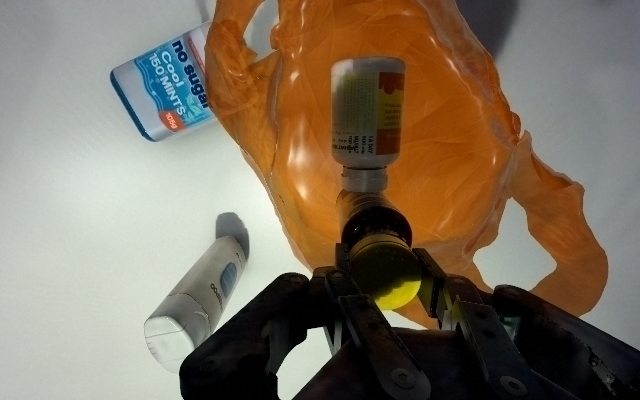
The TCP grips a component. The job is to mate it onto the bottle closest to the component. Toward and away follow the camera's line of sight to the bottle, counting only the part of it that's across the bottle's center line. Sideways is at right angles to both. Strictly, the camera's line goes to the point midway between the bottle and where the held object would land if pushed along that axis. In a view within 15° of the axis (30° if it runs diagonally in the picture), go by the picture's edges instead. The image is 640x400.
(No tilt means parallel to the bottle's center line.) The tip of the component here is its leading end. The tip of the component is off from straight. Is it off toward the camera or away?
away

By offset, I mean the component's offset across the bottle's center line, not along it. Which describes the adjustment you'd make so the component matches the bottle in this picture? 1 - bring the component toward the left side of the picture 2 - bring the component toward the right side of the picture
2

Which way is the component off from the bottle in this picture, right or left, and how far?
Left, 4.4 mm

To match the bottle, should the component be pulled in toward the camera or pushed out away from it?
Pushed out
